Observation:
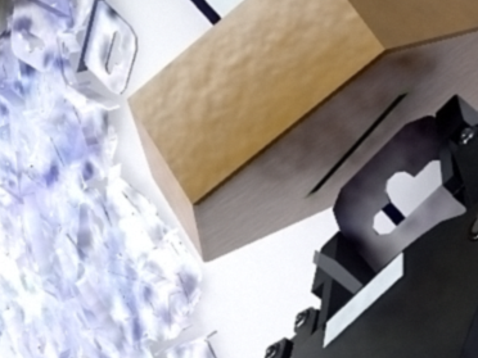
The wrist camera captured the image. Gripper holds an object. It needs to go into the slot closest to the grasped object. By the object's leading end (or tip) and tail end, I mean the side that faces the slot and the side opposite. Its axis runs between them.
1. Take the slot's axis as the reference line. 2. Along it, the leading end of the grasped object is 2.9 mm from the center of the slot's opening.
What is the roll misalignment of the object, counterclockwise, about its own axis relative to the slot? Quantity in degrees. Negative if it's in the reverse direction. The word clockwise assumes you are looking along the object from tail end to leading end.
-20
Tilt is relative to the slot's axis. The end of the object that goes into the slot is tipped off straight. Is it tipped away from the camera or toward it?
toward
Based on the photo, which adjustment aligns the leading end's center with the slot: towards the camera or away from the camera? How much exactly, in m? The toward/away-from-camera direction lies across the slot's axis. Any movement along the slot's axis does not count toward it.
0.0077 m towards
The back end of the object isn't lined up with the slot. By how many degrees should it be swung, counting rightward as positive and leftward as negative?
-6°
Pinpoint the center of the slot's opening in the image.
(355, 146)
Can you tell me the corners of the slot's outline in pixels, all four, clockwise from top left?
(398, 95), (408, 92), (317, 191), (307, 195)
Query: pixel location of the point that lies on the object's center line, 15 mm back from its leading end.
(413, 202)
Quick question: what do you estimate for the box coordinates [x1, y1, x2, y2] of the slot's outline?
[307, 92, 408, 195]
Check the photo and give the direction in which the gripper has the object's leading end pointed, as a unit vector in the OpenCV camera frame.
[-0.65, -0.72, 0.23]
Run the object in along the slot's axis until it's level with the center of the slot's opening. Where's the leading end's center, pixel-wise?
(367, 147)
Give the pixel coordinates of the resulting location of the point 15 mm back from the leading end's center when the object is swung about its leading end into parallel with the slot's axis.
(408, 205)
